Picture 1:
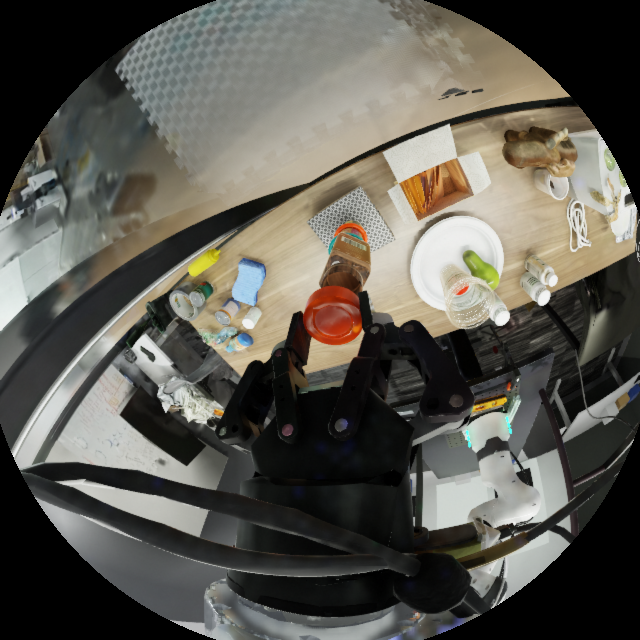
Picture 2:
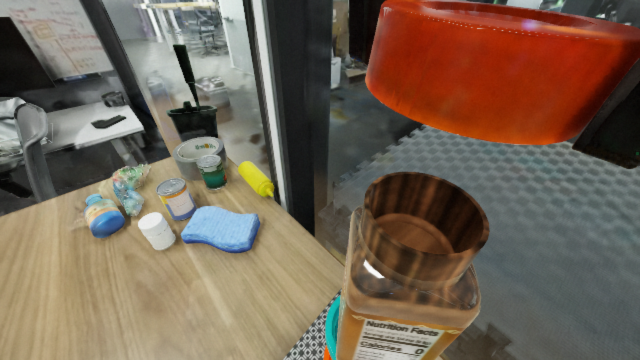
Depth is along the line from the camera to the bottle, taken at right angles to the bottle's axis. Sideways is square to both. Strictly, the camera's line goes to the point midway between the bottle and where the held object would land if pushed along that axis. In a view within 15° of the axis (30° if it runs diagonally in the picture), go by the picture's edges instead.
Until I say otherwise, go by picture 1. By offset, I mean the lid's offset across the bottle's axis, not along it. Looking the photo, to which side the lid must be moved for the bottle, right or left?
Right

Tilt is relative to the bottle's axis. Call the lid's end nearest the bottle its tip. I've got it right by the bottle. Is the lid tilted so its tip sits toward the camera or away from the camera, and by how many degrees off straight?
Tip away from the camera, 3.1°

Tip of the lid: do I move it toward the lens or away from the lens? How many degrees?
Toward the lens, 3.1°

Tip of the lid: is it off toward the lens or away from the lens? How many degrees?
Away from the lens, 3.1°

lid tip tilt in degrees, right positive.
-2.7
